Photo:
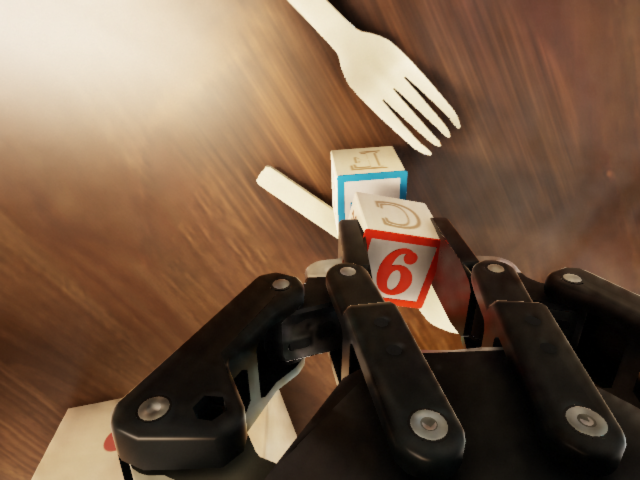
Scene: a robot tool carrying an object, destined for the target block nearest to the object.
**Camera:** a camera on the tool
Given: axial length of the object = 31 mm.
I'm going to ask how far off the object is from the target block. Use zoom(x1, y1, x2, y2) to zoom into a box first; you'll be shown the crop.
zoom(280, 160, 440, 320)
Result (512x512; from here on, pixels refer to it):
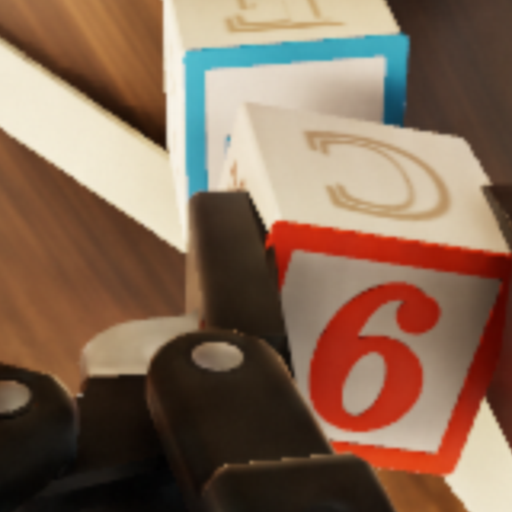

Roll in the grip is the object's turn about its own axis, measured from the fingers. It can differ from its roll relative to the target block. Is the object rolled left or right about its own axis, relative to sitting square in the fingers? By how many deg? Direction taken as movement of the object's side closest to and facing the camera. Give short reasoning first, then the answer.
Across its leading end, its midline runs from (212, 204) to (431, 239)
Square in the fingers, that would run from (210, 223) to (435, 220)
So it's rolled about 11° right
Answer: 11° right

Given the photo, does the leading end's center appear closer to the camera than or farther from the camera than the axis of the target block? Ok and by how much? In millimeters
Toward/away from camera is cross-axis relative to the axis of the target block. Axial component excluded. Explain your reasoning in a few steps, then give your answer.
Leading end at (323, 222), target block at (293, 144)
Gap along the axis ≈ 10.5 mm
Pushed straight on, it lands at (310, 184)
Its miss has a component of 42.8 px farther from the camera
Scale that way ≈ 6.73 px/mm
Offset = 42.8 / 6.73 = 6.4 mm
Answer: 6.4 mm farther

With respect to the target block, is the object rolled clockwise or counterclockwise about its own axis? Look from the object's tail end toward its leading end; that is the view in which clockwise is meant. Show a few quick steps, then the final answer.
Across its leading end, its midline runs from (212, 204) to (431, 239)
Matched to the target block, that would run from (210, 230) to (436, 214)
So it's rolled about 15° clockwise
Answer: clockwise

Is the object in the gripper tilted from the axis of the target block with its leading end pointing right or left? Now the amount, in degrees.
1° right

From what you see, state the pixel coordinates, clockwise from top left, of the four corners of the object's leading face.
(239, 98), (466, 136), (398, 334), (187, 303)

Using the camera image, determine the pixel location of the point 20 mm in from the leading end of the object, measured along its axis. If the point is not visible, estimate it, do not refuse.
(348, 306)

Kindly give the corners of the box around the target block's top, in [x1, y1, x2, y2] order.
[176, 34, 409, 247]

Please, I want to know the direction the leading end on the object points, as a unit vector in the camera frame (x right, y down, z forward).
[-0.03, -0.50, 0.86]

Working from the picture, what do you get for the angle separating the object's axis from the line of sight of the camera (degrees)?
30

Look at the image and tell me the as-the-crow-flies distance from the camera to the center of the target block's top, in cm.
19.4 cm

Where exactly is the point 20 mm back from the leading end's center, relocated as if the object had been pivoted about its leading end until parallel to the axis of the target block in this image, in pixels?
(350, 305)

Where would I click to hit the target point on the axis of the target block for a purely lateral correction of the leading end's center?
(305, 181)
